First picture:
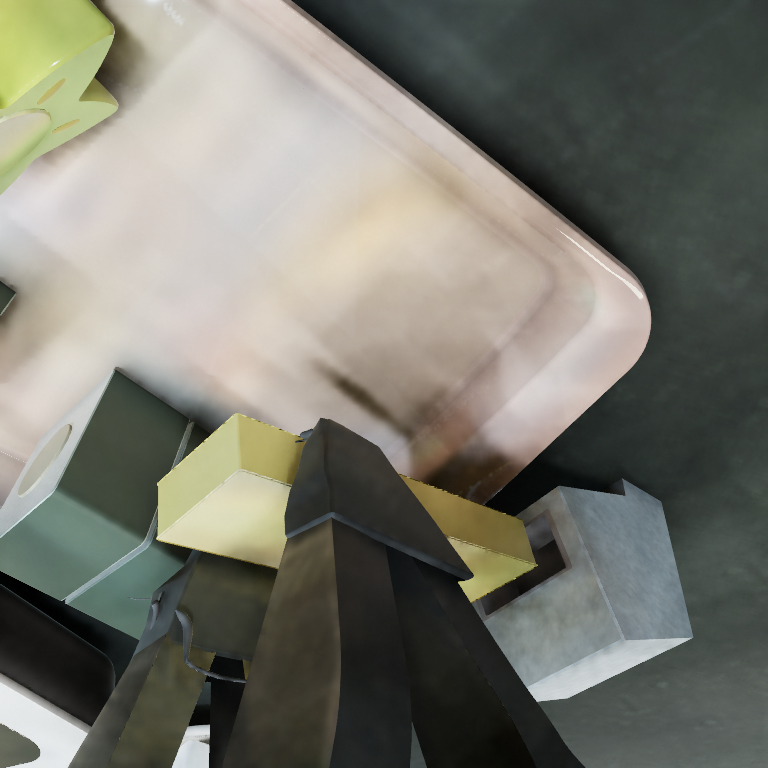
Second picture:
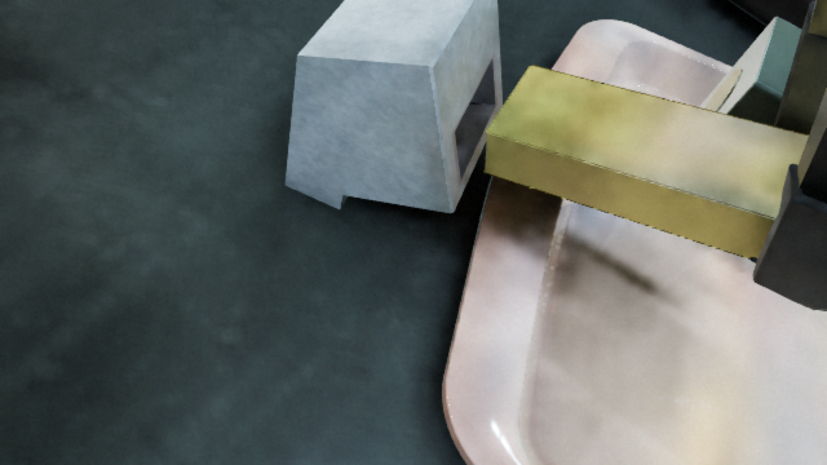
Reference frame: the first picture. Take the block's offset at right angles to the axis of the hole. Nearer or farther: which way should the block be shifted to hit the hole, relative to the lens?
Nearer
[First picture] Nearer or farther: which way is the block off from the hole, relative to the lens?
Farther
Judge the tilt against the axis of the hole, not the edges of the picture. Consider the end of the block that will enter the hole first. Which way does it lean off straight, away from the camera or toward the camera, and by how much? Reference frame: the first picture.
Away from the camera, 3°
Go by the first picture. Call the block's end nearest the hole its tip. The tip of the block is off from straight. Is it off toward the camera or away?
away
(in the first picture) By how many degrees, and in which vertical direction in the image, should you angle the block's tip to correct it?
9° up
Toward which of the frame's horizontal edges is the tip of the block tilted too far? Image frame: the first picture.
Toward the bottom edge
